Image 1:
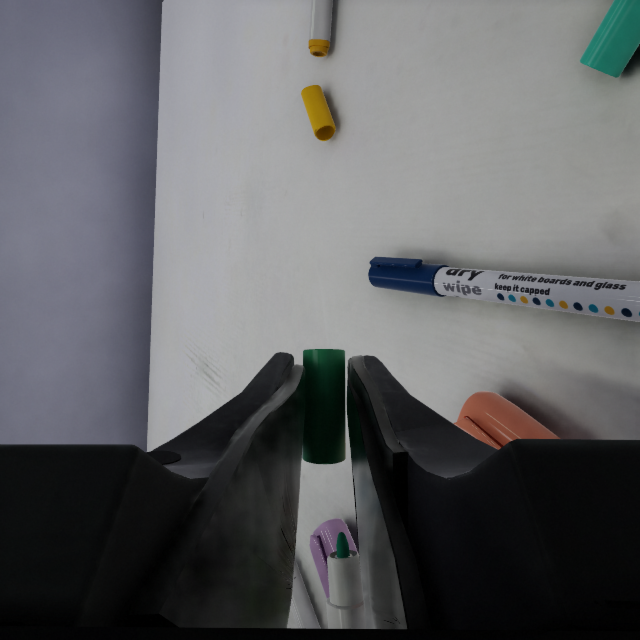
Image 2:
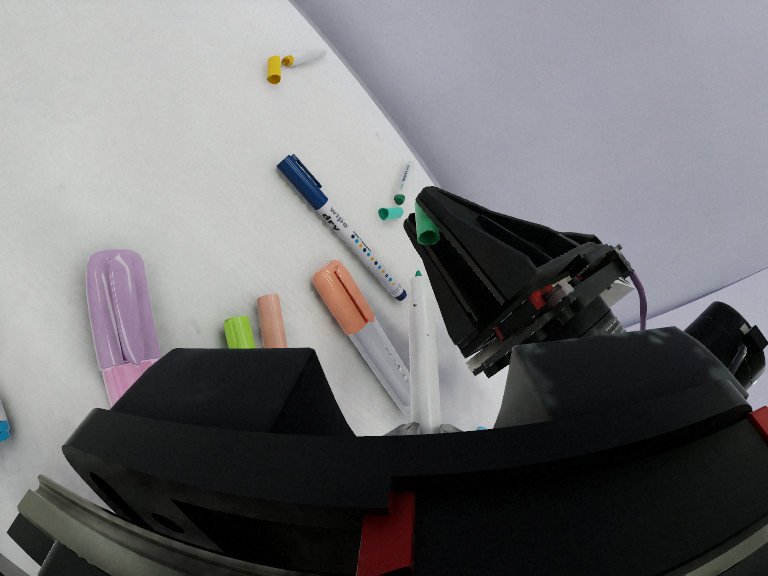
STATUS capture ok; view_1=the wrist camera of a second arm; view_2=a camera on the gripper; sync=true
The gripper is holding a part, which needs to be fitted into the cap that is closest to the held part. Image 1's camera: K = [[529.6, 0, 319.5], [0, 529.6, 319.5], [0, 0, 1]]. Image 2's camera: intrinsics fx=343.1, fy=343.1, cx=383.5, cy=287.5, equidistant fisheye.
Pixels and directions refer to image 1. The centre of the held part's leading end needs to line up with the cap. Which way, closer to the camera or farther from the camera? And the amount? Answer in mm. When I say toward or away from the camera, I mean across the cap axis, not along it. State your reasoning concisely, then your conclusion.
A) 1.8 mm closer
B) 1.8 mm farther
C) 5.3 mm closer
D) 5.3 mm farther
Image 1: leading end at (341, 531), cap at (324, 460)
Image 2: leading end at (418, 270), cap at (428, 238)
Let g be the gap along the axis, d the offset away from image 1's camera, and s the offset to the right in image 1
s ≈ 4.8 mm
In image 1 it looks 19.6 mm out along the axis: 0.99 g - 0.17 d = 19.6
In image 2 it looks -7.0 mm across the axis (right is positive): -0.86 d - 0.51 s = -7.0
Solving: g = 20.7 mm, d = 5.3 mm
Answer: C
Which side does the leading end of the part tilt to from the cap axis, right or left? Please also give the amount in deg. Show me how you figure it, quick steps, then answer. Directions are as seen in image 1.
Leading end at (341, 531)
20 mm back along its center line: (347, 606)
If it were straight, that would be at (341, 605)
The difference has a component of 6.5 px right
At about 3.57 px/mm, that's 6.5 / 3.57 = 1.8 mm
Its back end leans asin(1.8 / 20) = 5° that way, so its leading end points left
Answer: Left, 5°
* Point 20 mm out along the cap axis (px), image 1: (324, 534)
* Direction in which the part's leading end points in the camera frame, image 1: [-0.09, -0.99, 0.13]
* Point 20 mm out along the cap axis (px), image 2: (431, 265)
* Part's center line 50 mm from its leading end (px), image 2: (423, 366)
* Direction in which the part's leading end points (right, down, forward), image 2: [0.00, -0.84, 0.54]
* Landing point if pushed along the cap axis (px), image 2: (415, 241)
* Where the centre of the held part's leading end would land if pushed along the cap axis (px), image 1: (341, 457)
